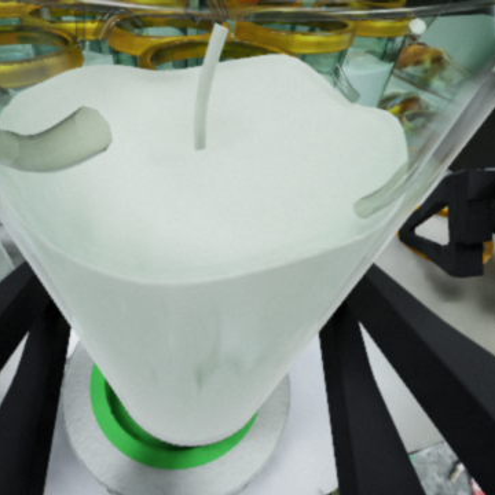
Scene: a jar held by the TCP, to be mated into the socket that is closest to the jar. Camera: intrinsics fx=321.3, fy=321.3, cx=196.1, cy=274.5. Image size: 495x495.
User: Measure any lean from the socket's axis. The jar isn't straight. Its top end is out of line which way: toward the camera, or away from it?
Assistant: toward
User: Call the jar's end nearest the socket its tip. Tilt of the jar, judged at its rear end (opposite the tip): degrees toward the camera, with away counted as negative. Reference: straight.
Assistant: 7°
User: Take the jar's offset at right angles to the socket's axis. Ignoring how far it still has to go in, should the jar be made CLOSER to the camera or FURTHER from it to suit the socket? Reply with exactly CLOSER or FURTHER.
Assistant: FURTHER
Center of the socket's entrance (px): [177, 371]
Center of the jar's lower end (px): [192, 362]
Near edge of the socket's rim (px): [177, 451]
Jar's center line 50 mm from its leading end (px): [194, 310]
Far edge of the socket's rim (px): [177, 312]
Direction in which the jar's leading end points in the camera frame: [-0.03, 0.57, 0.82]
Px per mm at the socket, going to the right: 2.0
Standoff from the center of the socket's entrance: 13.7 mm
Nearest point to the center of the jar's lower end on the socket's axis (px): [176, 359]
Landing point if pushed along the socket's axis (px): [191, 374]
